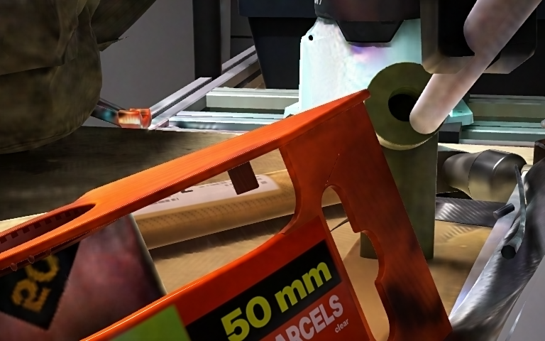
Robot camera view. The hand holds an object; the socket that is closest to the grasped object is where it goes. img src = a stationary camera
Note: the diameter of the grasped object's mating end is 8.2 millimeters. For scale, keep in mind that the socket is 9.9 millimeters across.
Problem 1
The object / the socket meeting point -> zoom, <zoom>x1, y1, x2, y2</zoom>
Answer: <zoom>370, 50, 510, 190</zoom>
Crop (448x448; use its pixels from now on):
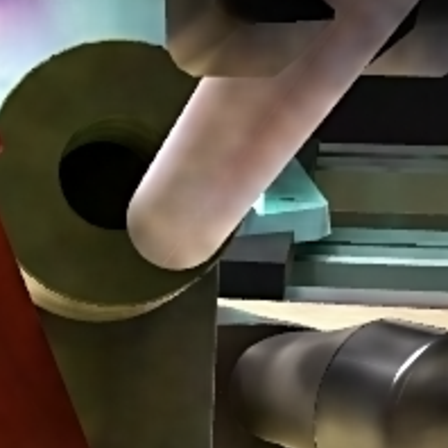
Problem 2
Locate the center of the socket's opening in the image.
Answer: x=116, y=172
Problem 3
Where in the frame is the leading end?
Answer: x=175, y=221
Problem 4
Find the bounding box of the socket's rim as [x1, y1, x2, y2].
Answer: [58, 114, 175, 229]
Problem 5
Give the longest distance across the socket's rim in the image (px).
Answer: 117
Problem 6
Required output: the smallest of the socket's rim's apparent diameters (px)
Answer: 114
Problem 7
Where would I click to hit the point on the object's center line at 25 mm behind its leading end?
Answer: x=219, y=158
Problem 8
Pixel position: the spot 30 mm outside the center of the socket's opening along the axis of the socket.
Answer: x=142, y=132
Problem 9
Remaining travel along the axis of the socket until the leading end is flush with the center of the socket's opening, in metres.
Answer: Hard to tell from nearly end-on: roughly 0.000 to 0.022 m. A look from the side would help.
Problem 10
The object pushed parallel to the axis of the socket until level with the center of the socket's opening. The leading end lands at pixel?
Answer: x=167, y=229
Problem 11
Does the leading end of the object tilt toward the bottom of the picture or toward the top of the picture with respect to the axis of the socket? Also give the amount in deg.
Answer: 6.0° down
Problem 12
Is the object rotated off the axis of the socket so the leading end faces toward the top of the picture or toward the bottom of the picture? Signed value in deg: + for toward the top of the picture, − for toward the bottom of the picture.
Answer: -6.0
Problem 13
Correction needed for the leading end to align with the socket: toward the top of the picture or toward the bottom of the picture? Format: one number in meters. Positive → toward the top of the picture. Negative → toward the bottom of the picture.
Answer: 0.005
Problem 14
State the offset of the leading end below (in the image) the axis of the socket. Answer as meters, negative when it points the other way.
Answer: 0.005
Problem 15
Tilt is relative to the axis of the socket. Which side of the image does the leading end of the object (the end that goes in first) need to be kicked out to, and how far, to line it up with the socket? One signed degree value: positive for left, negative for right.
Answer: -2.6°
